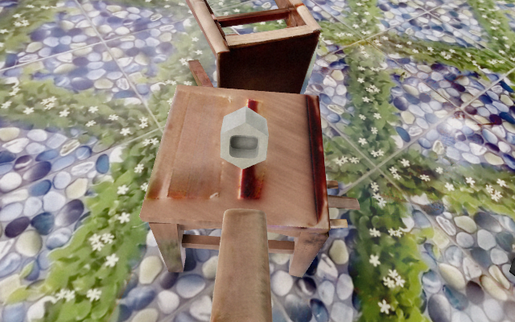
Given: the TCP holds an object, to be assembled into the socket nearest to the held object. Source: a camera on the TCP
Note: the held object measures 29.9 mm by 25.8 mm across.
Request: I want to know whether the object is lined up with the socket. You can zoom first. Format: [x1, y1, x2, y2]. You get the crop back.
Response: [80, 12, 390, 322]
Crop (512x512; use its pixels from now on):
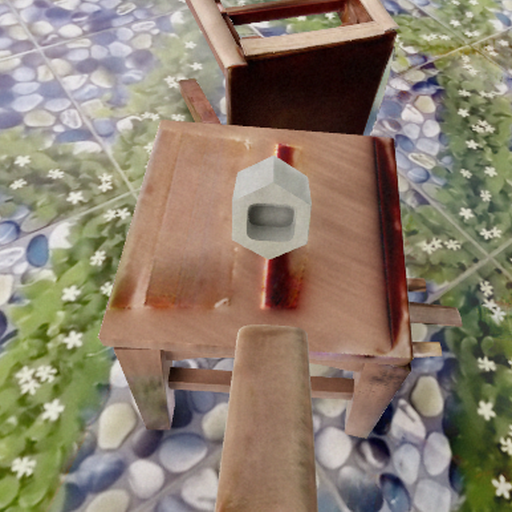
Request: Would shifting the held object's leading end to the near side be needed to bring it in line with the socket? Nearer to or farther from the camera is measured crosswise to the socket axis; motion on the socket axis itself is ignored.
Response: yes
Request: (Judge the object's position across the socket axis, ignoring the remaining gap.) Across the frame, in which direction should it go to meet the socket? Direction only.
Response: left
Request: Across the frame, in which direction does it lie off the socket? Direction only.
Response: right
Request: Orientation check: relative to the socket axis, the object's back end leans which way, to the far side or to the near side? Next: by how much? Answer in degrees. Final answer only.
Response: 0°
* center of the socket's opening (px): (271, 223)
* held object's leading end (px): (272, 343)
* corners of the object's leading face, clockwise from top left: (241, 321), (305, 324), (300, 364), (240, 361)
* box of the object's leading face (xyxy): [240, 321, 305, 364]
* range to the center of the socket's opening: 28.2 cm
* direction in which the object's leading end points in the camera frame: [-0.02, -0.52, 0.85]
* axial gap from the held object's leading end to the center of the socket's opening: 105 mm
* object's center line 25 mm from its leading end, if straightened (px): (271, 389)
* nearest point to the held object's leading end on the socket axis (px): (268, 340)
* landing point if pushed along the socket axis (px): (273, 225)
